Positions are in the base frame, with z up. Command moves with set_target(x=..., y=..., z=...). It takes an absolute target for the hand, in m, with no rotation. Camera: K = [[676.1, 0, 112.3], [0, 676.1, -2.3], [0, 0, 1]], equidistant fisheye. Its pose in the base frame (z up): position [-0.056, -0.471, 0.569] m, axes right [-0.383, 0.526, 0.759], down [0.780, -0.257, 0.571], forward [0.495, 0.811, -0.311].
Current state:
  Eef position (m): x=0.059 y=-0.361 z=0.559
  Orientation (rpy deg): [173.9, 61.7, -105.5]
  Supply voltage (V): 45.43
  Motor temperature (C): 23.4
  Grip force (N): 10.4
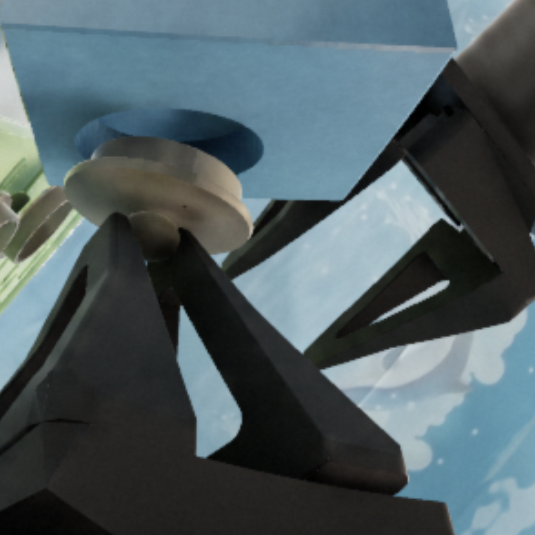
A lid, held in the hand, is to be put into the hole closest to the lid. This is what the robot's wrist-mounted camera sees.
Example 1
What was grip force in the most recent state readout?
10.4 N
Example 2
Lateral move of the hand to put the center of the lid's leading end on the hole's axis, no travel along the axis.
set_target(x=0.059, y=-0.361, z=0.559)
